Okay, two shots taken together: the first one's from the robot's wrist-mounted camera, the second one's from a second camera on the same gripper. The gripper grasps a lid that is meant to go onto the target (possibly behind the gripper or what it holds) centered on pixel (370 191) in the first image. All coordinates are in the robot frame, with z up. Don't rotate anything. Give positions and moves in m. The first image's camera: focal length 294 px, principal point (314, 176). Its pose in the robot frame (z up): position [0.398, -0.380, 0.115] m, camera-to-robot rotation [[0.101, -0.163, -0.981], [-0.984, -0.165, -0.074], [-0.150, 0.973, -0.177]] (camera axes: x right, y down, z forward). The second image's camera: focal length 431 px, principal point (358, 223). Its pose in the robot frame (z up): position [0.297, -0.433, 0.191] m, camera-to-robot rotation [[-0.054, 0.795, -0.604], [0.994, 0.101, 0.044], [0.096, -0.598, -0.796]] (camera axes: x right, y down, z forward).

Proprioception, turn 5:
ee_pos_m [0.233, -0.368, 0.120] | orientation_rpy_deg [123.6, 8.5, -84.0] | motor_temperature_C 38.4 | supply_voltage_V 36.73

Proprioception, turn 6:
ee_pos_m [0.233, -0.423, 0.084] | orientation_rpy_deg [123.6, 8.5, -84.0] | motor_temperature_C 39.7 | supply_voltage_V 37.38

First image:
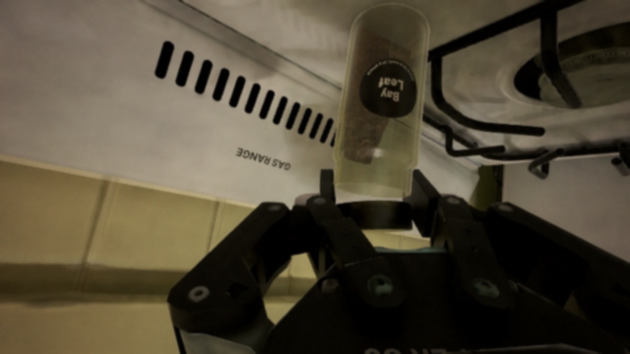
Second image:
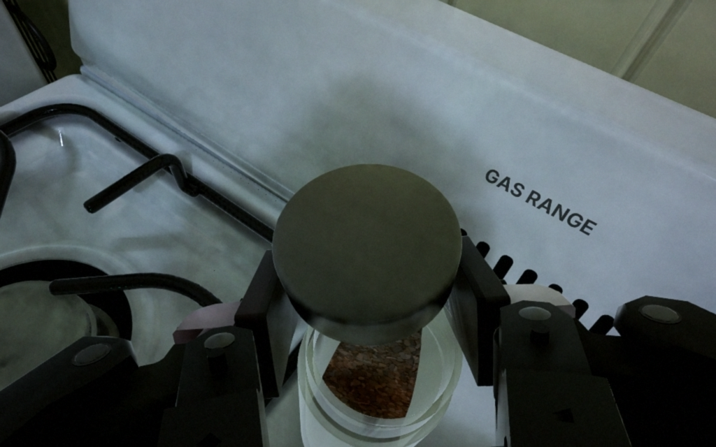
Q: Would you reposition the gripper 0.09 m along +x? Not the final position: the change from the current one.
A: [0.090, 0.000, 0.000]
